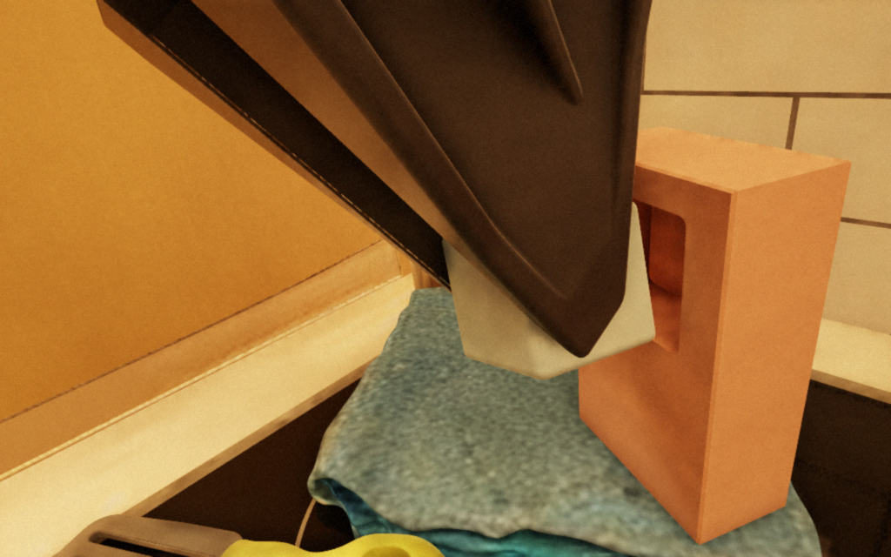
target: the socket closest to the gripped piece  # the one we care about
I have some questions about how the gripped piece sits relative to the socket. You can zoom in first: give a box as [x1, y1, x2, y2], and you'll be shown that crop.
[370, 40, 760, 430]
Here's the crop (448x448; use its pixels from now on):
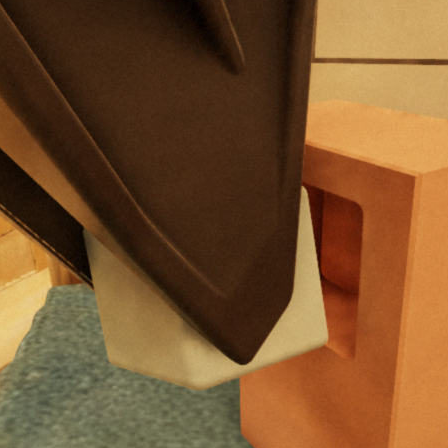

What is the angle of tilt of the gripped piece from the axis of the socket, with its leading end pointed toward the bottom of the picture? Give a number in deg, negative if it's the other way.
1

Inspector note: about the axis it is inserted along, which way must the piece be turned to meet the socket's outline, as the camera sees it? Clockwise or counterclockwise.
clockwise

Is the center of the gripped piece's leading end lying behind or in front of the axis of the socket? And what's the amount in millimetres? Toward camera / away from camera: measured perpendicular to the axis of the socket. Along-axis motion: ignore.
In front, 0.4 mm

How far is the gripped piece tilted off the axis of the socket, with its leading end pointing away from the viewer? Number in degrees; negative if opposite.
10
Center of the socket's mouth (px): [300, 257]
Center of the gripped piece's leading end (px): [263, 264]
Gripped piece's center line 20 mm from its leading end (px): [155, 291]
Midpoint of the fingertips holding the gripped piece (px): [198, 304]
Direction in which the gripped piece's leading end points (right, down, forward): [0.88, -0.20, 0.42]
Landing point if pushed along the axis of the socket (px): [300, 253]
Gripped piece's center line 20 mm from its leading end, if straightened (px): [145, 297]
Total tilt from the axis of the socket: 11°
